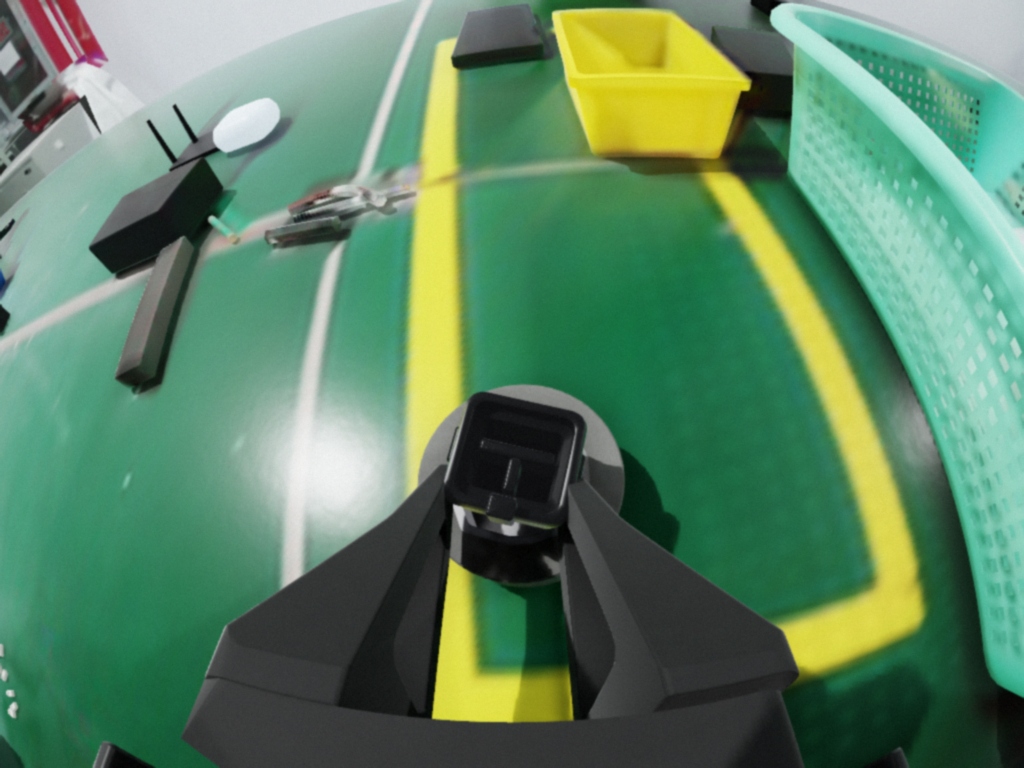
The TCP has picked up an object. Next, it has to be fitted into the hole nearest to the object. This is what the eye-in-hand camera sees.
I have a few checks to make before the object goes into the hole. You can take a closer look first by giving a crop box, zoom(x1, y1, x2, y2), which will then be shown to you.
zoom(390, 340, 640, 590)
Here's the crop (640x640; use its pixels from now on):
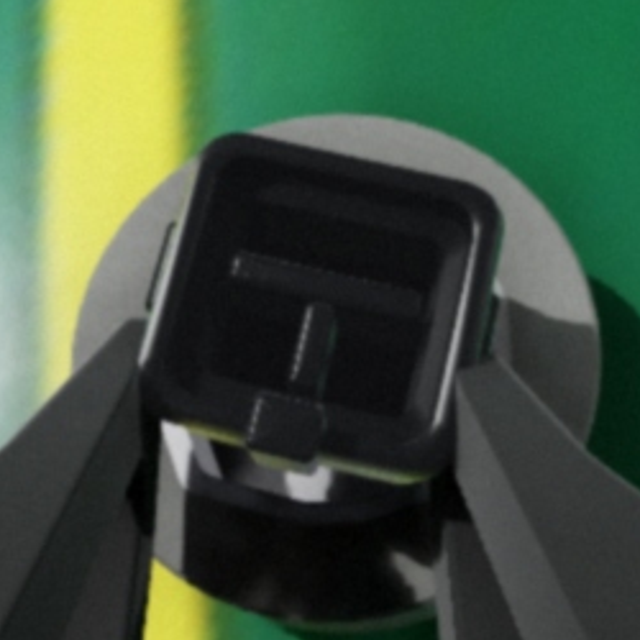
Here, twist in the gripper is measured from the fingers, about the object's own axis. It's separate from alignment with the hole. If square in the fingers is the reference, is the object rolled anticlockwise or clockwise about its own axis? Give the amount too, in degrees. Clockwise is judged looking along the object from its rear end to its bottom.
clockwise, 13°
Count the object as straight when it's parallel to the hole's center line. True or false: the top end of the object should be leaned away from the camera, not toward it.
True
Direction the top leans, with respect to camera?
Toward the camera.
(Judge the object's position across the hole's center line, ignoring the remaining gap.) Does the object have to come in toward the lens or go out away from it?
out
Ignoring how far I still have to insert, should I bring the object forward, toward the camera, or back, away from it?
I should bring it back.
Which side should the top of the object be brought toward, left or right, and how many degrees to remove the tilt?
Left, 3°
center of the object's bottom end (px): [324, 347]
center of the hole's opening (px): [329, 351]
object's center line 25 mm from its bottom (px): [321, 291]
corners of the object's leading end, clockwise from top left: [235, 211], [470, 264], [420, 489], [174, 430]
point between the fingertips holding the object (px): [295, 364]
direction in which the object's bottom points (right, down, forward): [0.02, 0.39, 0.92]
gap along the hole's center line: 4 mm
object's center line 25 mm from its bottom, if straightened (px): [296, 268]
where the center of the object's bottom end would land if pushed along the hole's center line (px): [328, 357]
